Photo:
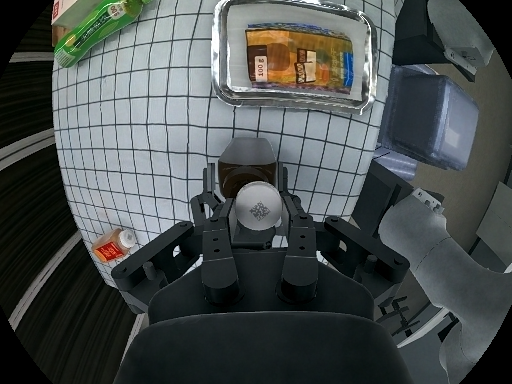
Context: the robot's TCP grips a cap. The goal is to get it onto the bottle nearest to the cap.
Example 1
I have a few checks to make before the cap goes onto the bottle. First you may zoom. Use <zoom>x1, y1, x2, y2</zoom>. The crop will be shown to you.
<zoom>190, 150, 300, 260</zoom>
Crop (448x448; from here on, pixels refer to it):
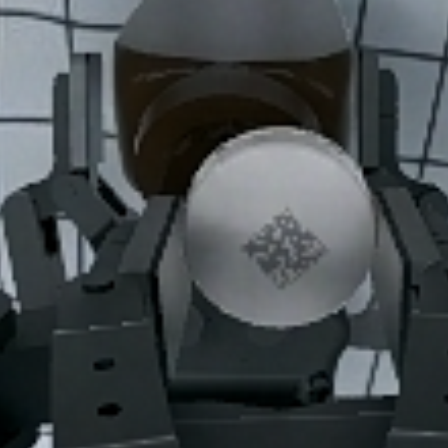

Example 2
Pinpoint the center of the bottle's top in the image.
(229, 198)

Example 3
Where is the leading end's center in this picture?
(279, 219)

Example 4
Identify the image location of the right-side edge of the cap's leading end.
(373, 219)

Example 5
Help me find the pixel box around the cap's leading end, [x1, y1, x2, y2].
[185, 126, 373, 304]

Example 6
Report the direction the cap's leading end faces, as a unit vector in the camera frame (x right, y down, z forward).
[0.01, -0.26, 0.97]

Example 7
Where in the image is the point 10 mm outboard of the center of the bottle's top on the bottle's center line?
(228, 222)

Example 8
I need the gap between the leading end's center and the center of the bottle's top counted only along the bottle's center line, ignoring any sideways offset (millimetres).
9.4 mm

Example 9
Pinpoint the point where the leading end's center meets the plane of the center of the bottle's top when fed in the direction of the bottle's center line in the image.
(278, 196)

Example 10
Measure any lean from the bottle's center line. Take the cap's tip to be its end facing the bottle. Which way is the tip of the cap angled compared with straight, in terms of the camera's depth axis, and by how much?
Away from the camera, 12°

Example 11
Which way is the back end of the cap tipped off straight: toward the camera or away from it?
The back end is tipped toward the camera.

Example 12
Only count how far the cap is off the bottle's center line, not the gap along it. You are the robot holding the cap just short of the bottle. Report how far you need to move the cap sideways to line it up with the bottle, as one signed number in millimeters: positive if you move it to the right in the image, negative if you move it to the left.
-10.5 mm

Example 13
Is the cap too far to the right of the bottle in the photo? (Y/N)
Y

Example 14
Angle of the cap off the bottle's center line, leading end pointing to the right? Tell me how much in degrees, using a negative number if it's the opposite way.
2
